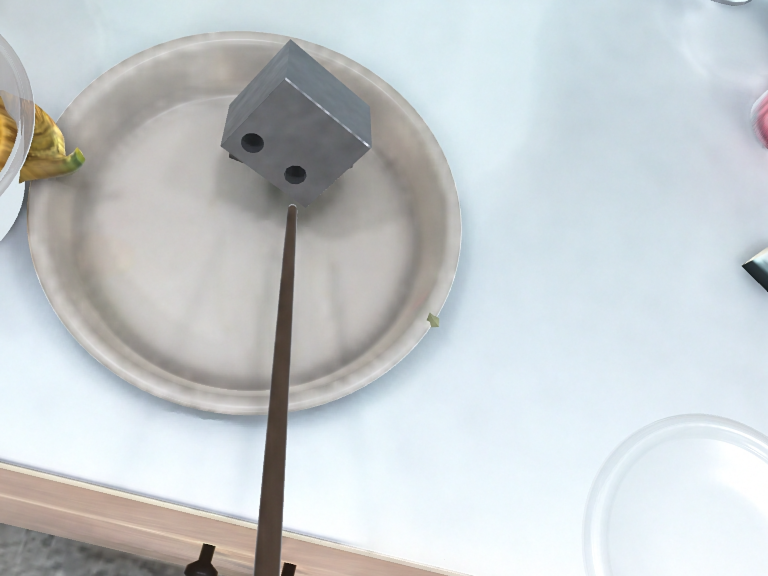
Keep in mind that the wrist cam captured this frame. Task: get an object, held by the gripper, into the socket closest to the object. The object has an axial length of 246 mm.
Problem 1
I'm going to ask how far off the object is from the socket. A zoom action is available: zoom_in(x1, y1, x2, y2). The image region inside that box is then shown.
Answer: zoom_in(230, 140, 360, 270)
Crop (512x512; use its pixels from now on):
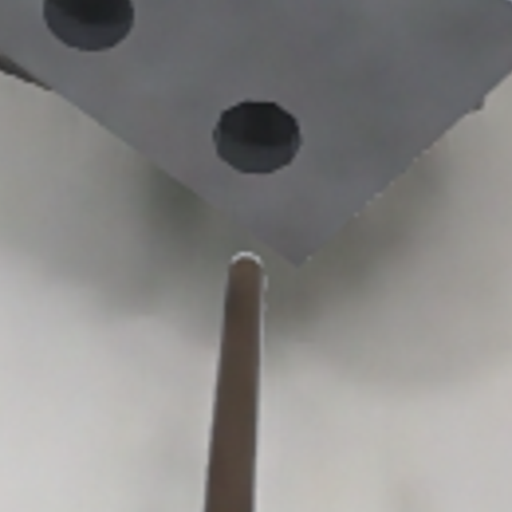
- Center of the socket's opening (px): (257, 137)
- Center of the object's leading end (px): (246, 264)
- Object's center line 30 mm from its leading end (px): (232, 459)
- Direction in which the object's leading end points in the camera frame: [-0.04, -0.71, 0.71]
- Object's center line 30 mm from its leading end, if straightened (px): (230, 446)
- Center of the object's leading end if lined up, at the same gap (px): (247, 249)
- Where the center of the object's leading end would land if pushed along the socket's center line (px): (255, 151)
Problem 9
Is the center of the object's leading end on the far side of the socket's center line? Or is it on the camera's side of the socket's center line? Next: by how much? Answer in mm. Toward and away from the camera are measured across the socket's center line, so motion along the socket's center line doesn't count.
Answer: Far side, 1.9 mm
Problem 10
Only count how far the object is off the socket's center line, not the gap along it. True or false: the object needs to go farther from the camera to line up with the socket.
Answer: False
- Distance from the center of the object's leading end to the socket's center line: 1.9 mm
